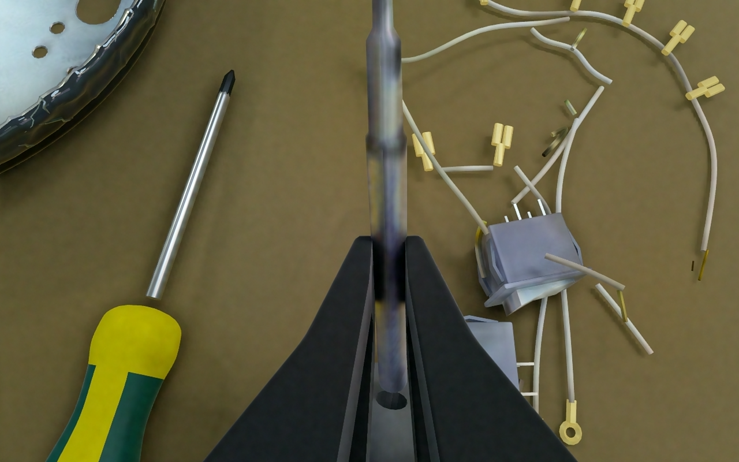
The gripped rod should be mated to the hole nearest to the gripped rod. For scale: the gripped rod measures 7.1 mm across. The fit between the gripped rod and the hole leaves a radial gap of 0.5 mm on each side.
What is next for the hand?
Tilt the gripped rod's rear end 7 deg right and 23 deg to the far side, pivoting on its leading end. Then push it straight in.
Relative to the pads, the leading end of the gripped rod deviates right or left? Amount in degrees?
0 deg
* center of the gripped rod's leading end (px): [392, 382]
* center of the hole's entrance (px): [391, 399]
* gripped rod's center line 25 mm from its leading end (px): [391, 314]
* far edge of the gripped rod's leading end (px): [394, 371]
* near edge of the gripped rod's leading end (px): [391, 395]
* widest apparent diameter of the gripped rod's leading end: 28 px
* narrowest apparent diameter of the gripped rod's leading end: 24 px
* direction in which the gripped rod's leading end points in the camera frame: [0.05, 0.79, 0.61]
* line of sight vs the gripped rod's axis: 36 deg
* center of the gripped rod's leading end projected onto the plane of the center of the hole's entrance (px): [390, 398]
